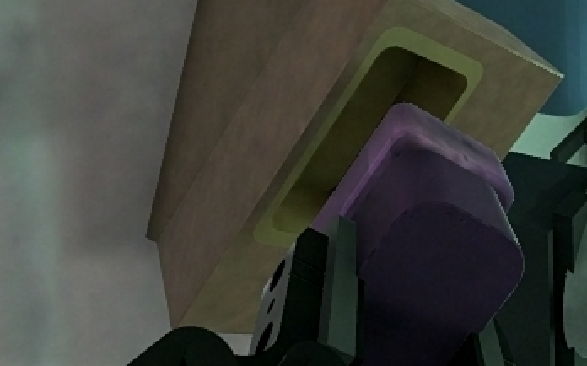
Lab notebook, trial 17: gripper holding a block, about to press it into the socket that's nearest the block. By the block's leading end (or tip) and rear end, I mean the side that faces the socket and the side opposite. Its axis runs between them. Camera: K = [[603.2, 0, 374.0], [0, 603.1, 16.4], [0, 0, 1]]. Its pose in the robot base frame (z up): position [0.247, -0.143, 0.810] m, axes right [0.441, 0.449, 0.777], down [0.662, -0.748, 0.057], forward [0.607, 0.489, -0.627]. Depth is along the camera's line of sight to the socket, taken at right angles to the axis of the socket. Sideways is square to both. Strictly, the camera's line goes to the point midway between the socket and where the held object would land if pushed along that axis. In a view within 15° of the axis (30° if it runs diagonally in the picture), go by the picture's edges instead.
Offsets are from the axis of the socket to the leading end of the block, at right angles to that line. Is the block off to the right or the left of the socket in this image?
The left

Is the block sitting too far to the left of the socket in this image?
Yes

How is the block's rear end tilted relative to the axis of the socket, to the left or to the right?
left

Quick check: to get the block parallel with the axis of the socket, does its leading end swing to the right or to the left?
left

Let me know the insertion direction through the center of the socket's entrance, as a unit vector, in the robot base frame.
[0.00, 0.54, -0.84]

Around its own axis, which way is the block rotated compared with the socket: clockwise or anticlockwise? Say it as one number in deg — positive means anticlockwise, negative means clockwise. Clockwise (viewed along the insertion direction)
-0.2

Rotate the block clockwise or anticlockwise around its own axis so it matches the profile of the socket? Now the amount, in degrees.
anticlockwise, 0.2°

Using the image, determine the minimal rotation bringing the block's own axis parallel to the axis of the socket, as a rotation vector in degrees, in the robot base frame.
[-11, 20, 13]

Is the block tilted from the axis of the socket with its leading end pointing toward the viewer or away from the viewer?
away

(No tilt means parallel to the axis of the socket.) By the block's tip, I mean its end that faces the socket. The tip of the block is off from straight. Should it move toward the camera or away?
toward

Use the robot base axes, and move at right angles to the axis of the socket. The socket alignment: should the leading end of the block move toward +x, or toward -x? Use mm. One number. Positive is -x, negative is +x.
-3.7
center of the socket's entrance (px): (371, 151)
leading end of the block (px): (384, 221)
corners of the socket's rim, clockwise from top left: (387, 41), (473, 78), (358, 243), (264, 228)
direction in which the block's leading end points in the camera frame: [-0.05, -0.25, 0.97]
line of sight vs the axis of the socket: 47.5°
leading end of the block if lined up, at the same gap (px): (410, 211)
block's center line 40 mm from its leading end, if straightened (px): (467, 360)
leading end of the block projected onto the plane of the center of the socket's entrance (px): (347, 159)
